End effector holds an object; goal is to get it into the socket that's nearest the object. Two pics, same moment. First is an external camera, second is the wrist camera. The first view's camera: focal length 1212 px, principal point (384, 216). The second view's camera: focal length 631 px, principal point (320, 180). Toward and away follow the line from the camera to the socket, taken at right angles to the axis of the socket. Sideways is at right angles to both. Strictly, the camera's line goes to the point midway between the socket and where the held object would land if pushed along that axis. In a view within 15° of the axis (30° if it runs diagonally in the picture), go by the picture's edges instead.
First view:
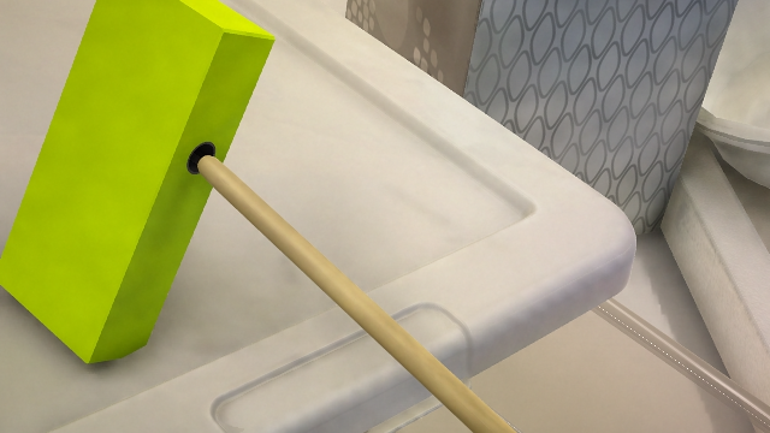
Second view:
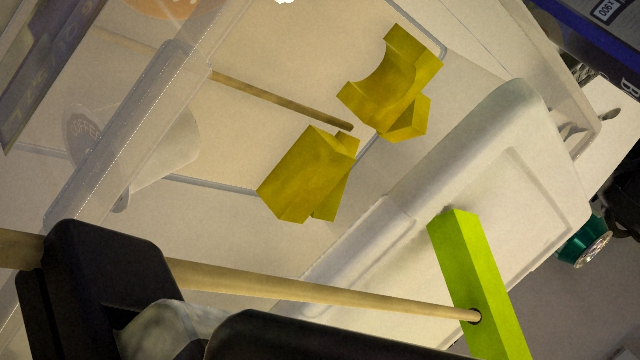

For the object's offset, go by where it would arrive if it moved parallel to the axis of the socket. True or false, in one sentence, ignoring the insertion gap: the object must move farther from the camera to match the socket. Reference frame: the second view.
True, it must move farther from the camera.
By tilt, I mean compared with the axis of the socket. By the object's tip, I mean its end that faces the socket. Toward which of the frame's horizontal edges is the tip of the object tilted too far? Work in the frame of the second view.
Toward the bottom edge
